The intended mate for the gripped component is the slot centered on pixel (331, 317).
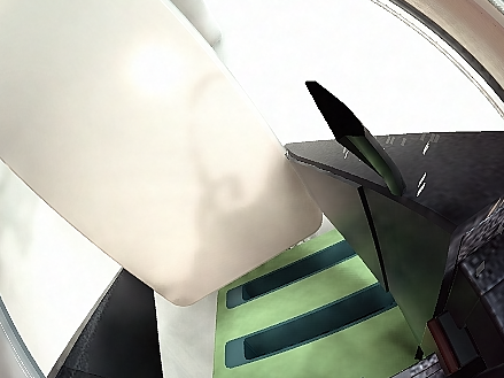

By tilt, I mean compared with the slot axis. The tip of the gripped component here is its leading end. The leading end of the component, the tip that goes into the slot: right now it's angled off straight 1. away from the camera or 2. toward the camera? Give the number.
1

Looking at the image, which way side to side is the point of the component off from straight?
Right

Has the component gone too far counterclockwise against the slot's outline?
Yes

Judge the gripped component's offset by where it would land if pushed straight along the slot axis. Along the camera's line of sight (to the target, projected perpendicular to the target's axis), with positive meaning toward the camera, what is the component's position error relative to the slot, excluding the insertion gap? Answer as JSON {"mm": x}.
{"mm": -30}

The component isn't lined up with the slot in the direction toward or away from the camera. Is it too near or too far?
Too far

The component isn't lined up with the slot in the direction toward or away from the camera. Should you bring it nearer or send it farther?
Nearer

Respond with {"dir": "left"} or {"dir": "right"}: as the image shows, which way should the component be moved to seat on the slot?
{"dir": "right"}

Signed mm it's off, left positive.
19 mm

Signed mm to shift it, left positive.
-19 mm
